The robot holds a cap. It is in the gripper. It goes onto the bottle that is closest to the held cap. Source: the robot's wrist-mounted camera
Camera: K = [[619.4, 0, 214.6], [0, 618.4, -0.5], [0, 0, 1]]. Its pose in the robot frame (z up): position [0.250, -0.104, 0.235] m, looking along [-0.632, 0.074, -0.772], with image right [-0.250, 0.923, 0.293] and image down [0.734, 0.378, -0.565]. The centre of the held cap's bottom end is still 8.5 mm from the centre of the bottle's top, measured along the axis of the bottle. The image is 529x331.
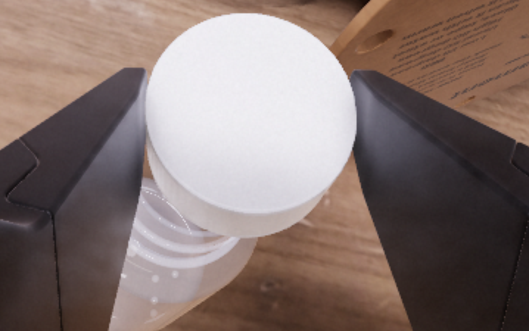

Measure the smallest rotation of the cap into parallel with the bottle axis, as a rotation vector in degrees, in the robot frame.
[-12, -8, 0]

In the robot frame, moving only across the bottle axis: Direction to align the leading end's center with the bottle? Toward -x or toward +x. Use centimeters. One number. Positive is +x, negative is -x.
0.3

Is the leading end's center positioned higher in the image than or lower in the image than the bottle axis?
Higher

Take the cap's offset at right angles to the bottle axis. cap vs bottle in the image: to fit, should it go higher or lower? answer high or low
low

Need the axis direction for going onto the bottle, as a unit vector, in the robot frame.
[0.00, 0.00, -1.00]

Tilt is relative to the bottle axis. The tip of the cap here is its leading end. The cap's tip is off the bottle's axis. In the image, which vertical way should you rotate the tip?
Down

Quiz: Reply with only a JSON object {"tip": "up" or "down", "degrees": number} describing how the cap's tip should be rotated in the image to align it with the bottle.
{"tip": "down", "degrees": 5}

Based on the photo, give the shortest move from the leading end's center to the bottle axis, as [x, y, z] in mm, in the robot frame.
[2.7, -5.1, 0.0]
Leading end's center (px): (241, 138)
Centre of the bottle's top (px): (201, 158)
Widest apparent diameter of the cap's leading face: 191 px
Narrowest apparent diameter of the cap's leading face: 181 px
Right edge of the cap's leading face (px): (335, 142)
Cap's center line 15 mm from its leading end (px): (249, 110)
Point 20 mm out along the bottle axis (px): (232, 116)
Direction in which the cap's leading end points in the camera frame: [-0.06, 0.52, 0.85]
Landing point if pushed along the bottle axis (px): (228, 155)
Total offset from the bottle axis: 0.6 cm
